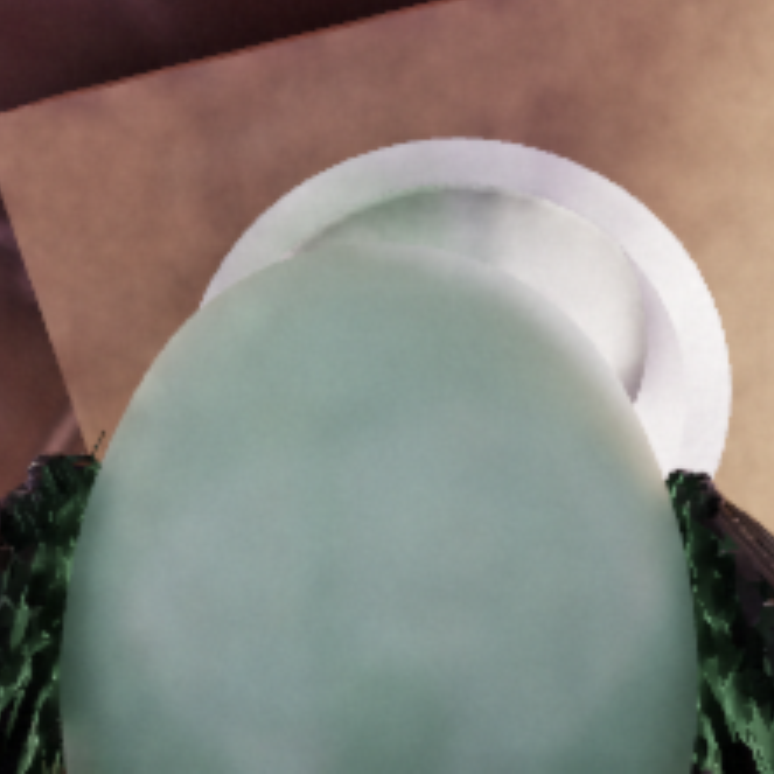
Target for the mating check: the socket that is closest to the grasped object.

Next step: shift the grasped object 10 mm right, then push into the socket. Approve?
No. Tilt the grasped object's tail end 4.9° to the far side, pivoting on its leading end. Then make that move, and slide it straight in.
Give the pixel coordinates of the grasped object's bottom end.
(380, 504)
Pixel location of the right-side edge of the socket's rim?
(686, 399)
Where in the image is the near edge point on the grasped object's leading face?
(365, 242)
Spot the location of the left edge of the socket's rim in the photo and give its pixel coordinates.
(226, 416)
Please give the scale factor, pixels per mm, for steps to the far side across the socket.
6.5
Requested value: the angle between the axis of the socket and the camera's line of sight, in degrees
25.2°
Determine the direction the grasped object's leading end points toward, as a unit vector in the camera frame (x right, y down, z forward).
[0.03, -0.15, 0.99]
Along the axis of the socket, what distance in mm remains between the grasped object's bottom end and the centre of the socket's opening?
28 mm
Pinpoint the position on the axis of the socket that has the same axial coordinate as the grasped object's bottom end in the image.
(467, 513)
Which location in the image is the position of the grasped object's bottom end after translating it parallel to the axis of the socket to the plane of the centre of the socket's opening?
(383, 400)
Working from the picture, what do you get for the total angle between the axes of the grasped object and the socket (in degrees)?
4.9°
